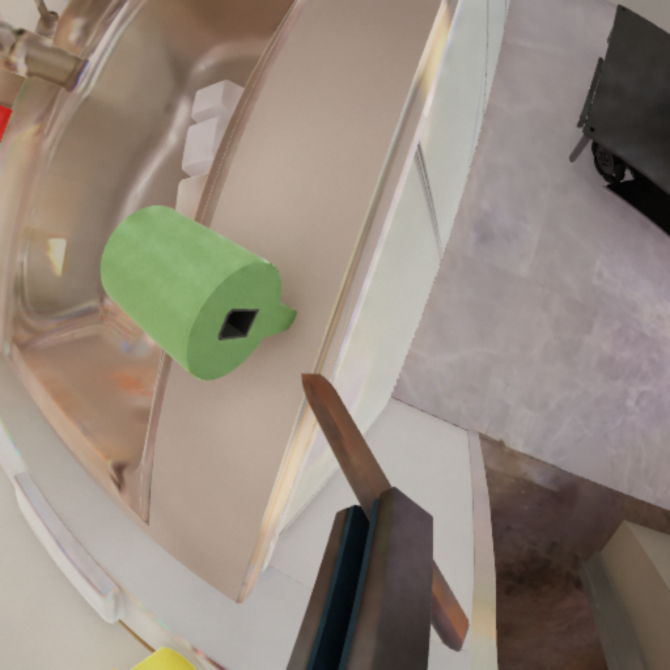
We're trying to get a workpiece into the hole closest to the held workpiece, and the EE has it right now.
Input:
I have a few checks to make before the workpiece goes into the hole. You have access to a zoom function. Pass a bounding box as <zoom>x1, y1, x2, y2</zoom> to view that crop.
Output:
<zoom>180, 250, 440, 510</zoom>
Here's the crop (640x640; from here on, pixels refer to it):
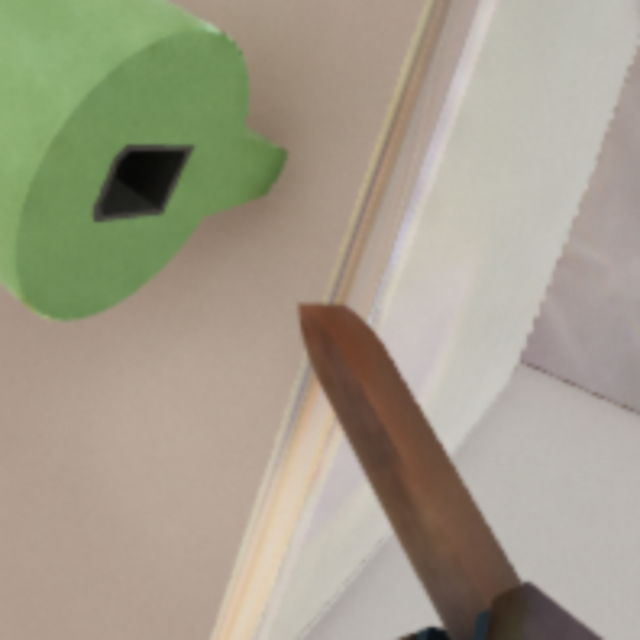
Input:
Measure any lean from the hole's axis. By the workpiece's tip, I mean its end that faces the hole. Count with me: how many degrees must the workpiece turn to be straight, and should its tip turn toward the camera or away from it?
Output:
5 degrees, toward the camera.
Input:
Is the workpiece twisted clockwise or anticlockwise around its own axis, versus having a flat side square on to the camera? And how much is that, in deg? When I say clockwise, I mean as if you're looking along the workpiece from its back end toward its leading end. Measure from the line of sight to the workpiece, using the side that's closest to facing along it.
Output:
30° anticlockwise
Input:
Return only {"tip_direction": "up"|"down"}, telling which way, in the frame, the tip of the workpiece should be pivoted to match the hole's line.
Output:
{"tip_direction": "down"}
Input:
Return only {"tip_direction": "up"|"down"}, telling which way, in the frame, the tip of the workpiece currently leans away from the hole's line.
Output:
{"tip_direction": "up"}
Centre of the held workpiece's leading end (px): [320, 303]
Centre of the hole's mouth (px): [142, 182]
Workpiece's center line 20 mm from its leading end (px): [386, 430]
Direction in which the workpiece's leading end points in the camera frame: [-0.46, -0.81, 0.36]
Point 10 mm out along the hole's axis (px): [190, 215]
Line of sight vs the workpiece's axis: 72°
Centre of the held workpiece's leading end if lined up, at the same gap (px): [320, 303]
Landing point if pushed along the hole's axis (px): [143, 182]
